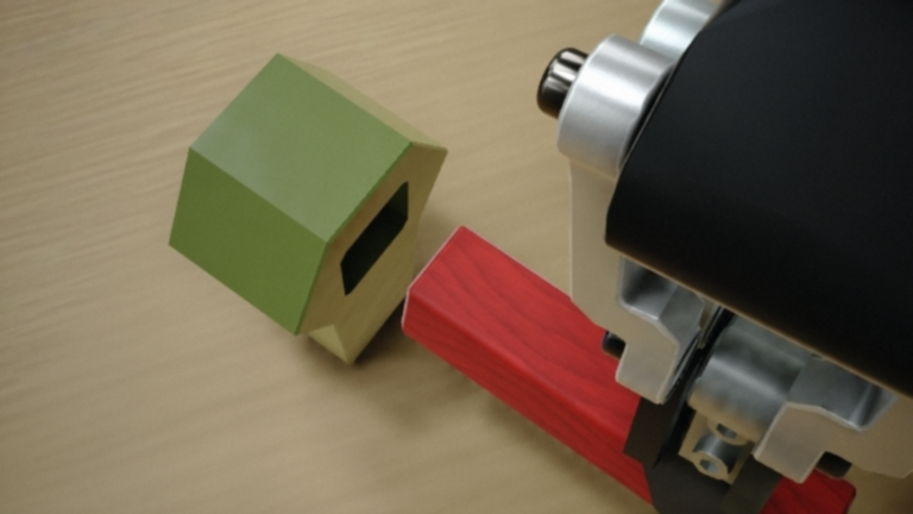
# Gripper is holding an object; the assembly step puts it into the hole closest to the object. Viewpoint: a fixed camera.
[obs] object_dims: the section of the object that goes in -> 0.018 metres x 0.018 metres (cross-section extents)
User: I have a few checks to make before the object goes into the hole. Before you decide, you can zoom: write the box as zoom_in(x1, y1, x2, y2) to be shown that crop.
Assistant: zoom_in(260, 10, 720, 470)
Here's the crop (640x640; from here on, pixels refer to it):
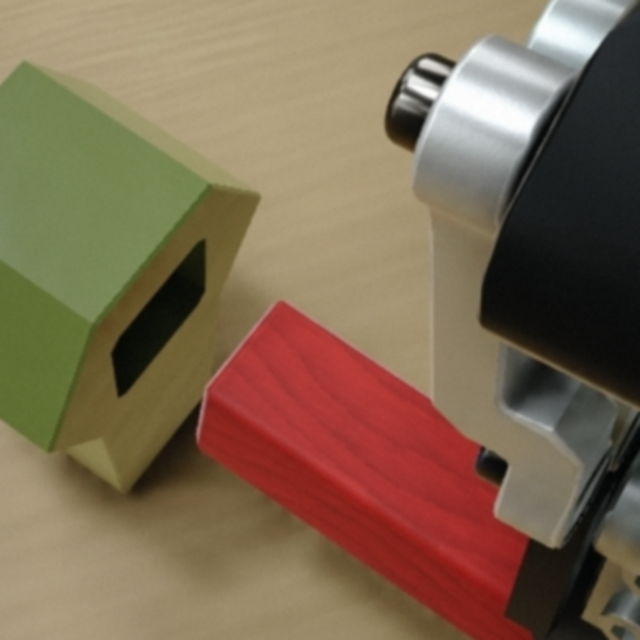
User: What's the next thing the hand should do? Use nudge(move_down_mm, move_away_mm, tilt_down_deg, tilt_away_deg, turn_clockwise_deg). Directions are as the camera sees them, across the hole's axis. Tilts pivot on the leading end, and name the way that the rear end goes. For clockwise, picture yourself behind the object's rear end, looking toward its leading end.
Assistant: nudge(0.0, 0.1, 0, -1, -6)
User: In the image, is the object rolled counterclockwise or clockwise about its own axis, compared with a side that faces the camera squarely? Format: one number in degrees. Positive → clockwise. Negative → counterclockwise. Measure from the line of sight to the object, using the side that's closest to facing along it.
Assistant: +24
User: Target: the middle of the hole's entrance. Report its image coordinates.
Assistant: [161, 320]
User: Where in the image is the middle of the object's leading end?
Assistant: [233, 370]
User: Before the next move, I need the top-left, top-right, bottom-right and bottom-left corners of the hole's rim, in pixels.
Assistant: [205, 232], [205, 295], [118, 402], [110, 348]
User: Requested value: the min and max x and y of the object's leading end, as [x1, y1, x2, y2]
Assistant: [189, 290, 280, 446]
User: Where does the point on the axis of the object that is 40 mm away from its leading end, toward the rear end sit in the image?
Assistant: [488, 543]
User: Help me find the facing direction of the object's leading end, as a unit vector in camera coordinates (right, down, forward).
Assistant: [-0.82, -0.55, 0.17]
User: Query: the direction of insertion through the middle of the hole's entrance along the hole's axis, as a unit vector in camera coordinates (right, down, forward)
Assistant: [-0.81, -0.55, 0.18]
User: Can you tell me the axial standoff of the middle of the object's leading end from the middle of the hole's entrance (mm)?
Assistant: 12 mm
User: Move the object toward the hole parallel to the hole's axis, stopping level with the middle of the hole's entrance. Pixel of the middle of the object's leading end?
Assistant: [160, 319]
